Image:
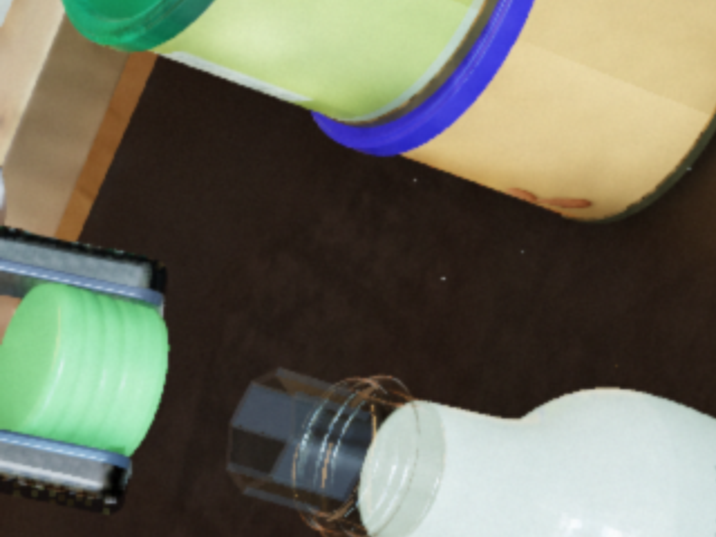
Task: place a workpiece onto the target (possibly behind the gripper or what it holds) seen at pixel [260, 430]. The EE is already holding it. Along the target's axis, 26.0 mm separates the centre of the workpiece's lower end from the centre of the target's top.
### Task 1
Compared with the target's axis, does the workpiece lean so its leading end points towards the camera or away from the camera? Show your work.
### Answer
Leading end at [130, 386]
10 mm back along its center line: [71, 370]
If it were straight, that would be at [74, 369]
The difference has a component of 3.0 px away from the camera
At about 3.06 px/mm, that's 3.0 / 3.06 = 1.0 mm
Its tail end leans asin(1.0 / 10) = 6° that way, so its leading end points towards the camera
Final answer: towards
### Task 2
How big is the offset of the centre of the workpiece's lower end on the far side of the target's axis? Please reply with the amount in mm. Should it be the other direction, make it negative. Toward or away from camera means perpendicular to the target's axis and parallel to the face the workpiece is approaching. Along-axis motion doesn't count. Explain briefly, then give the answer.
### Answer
Leading end at [130, 386], target at [260, 430]
Gap along the axis ≈ 26.0 mm
Pushed straight on, it lands at [272, 428]
Its miss has a component of 10.6 px towards the camera
Scale that way ≈ 3.25 px/mm
Offset = 10.6 / 3.25 = 3.3 mm
Final answer: -3.3
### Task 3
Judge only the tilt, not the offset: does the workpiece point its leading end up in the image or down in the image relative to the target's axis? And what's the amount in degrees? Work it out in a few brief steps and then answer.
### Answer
Leading end at [130, 386]
10 mm back along its center line: [71, 370]
If it were straight, that would be at [74, 369]
The difference has a component of 1.8 px down in the image
At about 6.69 px/mm, that's 1.8 / 6.69 = 0.3 mm
Its tail end leans asin(0.3 / 10) = 2° that way, so its leading end points up in the image
Final answer: 2° up
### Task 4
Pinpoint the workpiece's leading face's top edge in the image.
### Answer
[153, 305]
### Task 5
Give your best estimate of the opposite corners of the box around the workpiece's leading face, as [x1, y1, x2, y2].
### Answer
[92, 305, 170, 468]
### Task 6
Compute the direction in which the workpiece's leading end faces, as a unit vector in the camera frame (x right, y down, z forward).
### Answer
[0.83, 0.27, 0.48]
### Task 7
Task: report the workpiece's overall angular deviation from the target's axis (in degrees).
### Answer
6
